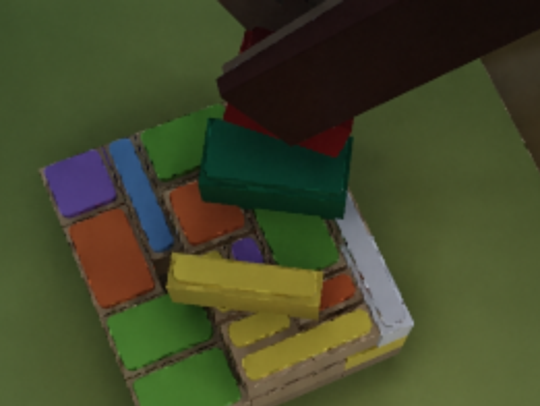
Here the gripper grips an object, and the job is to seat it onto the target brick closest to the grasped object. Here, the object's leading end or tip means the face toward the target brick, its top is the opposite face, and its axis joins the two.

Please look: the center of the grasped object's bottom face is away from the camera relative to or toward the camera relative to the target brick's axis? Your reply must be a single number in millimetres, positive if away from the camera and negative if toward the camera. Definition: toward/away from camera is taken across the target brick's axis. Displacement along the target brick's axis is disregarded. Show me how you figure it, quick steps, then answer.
Leading end at (287, 107), target brick at (276, 155)
Gap along the axis ≈ 9.8 mm
Pushed straight on, it lands at (287, 132)
Its miss has a component of 22.5 px away from the camera
Scale that way ≈ 4.3 px/mm
Offset = 22.5 / 4.3 = 5.2 mm
Final answer: +5.2
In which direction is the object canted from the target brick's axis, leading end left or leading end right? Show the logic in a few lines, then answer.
Leading end at (287, 107)
10 mm back along its center line: (300, 76)
If it were straight, that would be at (287, 78)
The difference has a component of 13.3 px right
At about 5.24 px/mm, that's 13.3 / 5.24 = 2.5 mm
Its top leans asin(2.5 / 10) = 14° that way, so its leading end points left
Final answer: Left
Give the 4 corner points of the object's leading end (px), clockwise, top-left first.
(237, 56), (347, 95), (336, 158), (222, 120)
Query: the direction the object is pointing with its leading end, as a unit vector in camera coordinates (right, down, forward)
[-0.32, 0.28, 0.91]
